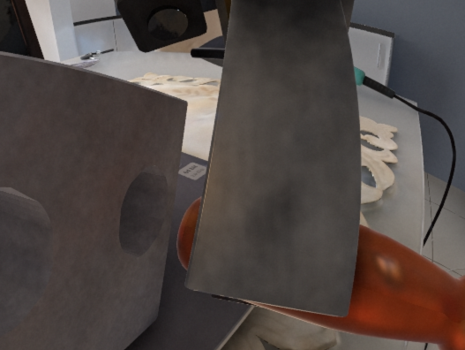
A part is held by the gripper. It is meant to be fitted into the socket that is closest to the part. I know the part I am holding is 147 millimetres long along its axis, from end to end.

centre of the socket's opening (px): (146, 212)
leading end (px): (184, 228)
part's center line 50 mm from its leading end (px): (424, 304)
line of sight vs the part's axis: 70°
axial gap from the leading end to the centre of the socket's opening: 15.3 mm
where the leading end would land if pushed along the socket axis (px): (121, 210)
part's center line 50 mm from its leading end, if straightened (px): (425, 301)
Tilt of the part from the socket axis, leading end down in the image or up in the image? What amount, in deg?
up, 1°
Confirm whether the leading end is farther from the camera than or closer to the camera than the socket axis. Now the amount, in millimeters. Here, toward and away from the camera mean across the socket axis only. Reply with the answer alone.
closer, 11.7 mm
